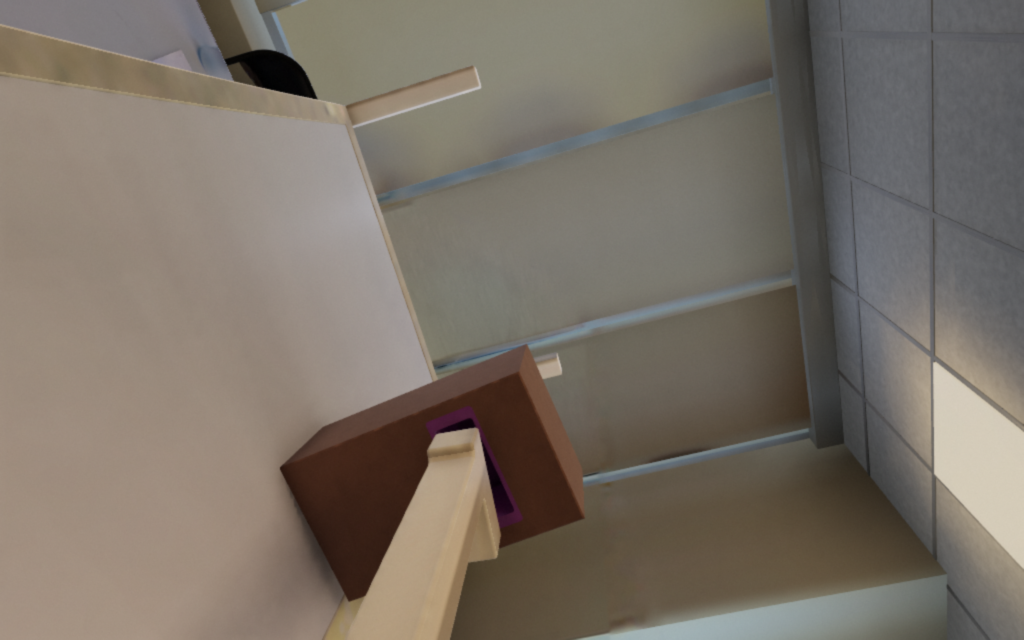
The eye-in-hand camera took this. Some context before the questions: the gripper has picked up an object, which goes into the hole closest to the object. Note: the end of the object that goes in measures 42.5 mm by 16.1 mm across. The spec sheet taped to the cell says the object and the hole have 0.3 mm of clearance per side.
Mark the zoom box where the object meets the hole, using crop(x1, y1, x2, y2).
crop(270, 240, 670, 640)
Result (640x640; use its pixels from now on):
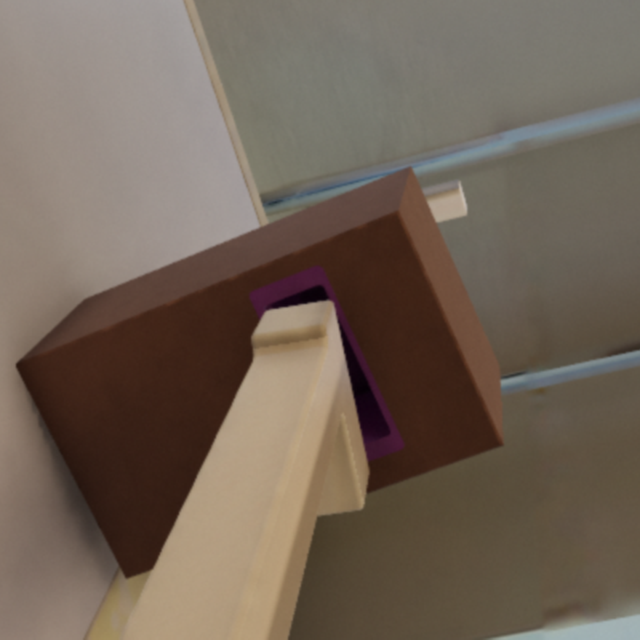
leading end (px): [317, 391]
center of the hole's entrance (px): [327, 371]
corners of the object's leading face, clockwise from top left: [263, 309], [333, 297], [370, 471], [302, 481]
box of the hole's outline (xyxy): [261, 283, 392, 455]
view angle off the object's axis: 27°
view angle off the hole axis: 26°
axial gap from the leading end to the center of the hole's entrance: 24.4 mm
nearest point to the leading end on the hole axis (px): [311, 417]
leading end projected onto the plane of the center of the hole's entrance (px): [333, 347]
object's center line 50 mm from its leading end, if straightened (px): [273, 519]

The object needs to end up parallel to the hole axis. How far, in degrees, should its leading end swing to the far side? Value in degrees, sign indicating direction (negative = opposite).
-1

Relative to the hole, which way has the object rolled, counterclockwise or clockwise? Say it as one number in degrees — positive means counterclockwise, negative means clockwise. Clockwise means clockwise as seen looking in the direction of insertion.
-13

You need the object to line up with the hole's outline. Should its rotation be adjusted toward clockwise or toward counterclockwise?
It should be adjusted toward counterclockwise.

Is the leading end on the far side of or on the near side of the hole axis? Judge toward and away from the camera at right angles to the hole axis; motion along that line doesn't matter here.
near side

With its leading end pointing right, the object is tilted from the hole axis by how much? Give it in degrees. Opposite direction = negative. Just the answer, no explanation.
-1
